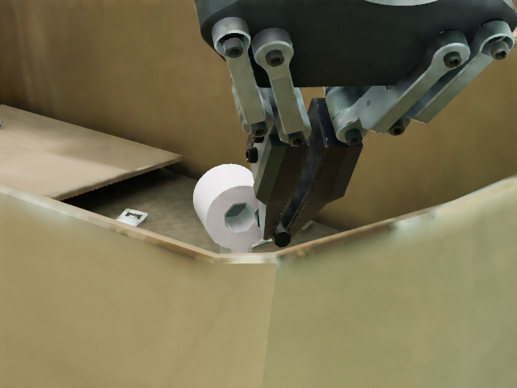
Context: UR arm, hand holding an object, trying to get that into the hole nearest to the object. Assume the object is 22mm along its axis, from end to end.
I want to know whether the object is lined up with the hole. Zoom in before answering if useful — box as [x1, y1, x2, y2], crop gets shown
[180, 180, 310, 310]
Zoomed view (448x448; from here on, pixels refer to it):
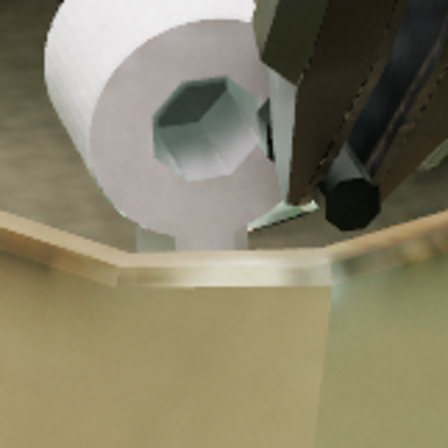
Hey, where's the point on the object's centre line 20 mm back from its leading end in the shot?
(348, 198)
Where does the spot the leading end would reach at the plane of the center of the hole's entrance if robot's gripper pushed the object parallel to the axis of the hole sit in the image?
(287, 104)
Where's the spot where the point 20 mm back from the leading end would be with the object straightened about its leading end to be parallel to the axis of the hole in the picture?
(353, 204)
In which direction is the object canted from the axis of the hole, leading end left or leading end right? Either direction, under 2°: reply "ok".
ok
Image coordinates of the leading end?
(298, 121)
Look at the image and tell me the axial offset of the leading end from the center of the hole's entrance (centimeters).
0.42 cm
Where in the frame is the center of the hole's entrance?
(206, 128)
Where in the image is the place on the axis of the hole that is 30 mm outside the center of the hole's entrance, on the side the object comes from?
(285, 256)
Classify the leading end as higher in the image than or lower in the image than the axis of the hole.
Higher
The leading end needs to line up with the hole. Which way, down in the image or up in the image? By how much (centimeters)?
Down, 0.17 cm
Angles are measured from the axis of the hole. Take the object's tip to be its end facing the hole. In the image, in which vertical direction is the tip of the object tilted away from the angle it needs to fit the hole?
Down
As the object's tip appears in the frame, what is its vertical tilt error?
Tip tilted down
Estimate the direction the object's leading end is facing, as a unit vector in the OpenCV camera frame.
[-0.24, -0.37, 0.90]
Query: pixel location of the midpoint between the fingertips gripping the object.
(316, 196)
